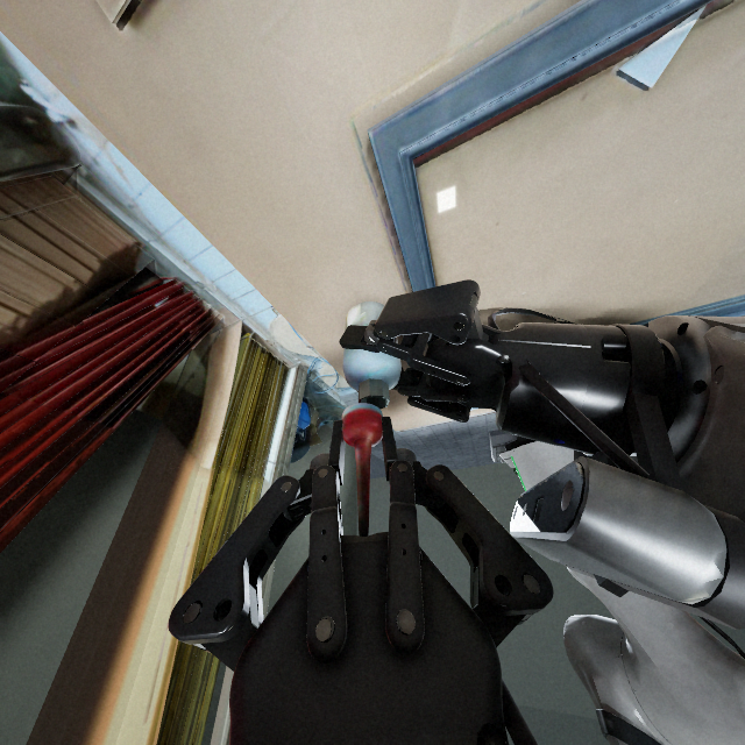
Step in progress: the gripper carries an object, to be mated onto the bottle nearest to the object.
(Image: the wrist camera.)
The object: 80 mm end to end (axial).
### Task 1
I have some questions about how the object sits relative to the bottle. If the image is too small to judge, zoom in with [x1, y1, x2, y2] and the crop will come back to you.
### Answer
[250, 390, 430, 570]
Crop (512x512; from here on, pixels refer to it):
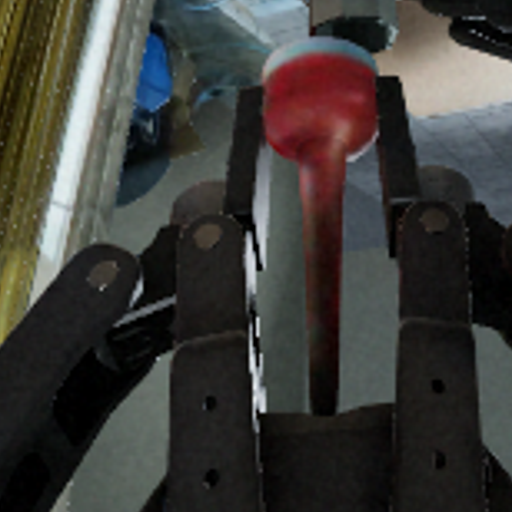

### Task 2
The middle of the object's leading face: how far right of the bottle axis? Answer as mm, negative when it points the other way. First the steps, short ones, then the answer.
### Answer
Leading end at (320, 74), bottle at (352, 38)
Gap along the axis ≈ 10.8 mm
Pushed straight on, it lands at (320, 39)
Its miss has a component of 32.2 px left
Scale that way ≈ 3.59 px/mm
Offset = 32.2 / 3.59 = 9.0 mm
So: -9.0

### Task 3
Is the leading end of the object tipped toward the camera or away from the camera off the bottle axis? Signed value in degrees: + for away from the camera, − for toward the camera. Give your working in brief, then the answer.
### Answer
If it were straight, the object would be seen about 64° from end-on
It's seen about 51° from end-on
Its tail end leans 64 - 51 = 13° toward the camera, so its leading end points away from the camera
So: 13
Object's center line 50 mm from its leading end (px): (324, 264)
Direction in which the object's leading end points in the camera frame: [-0.05, -0.64, 0.77]
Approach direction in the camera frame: [-0.03, -0.80, 0.60]
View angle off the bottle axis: 61°
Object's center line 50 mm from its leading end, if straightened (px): (322, 281)
